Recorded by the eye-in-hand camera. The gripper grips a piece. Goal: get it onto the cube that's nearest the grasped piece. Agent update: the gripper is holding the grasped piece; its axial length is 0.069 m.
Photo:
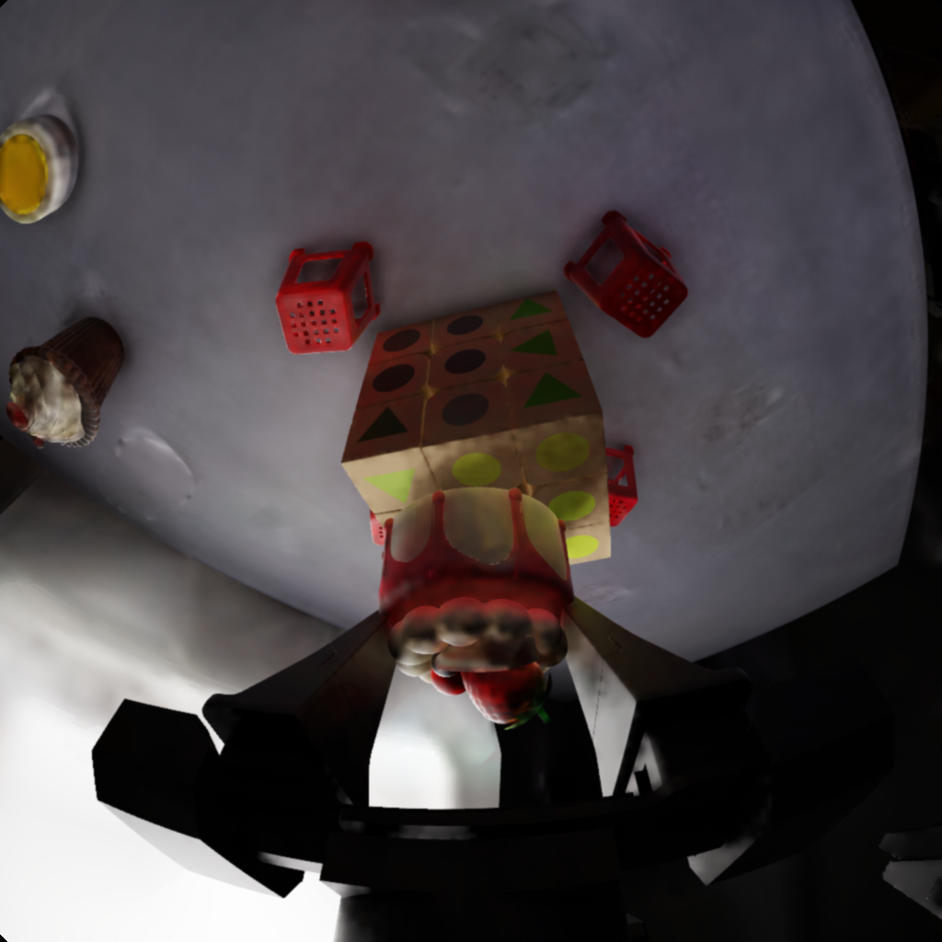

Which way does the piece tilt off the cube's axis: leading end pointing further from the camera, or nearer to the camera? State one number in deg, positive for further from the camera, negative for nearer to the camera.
0

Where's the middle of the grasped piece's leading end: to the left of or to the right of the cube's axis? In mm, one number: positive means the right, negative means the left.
-8.8

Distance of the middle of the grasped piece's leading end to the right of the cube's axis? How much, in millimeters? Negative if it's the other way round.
-8.8

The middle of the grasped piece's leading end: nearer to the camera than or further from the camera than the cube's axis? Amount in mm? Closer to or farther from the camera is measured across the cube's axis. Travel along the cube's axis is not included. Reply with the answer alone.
0.6 mm nearer

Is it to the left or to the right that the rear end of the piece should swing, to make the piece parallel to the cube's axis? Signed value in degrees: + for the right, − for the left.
-1

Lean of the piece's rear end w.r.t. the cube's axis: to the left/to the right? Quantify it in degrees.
1 degree right
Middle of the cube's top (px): (495, 520)
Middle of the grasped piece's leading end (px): (472, 540)
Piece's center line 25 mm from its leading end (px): (474, 601)
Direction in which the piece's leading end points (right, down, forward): [-0.03, -0.73, 0.68]
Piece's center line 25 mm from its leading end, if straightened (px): (473, 601)
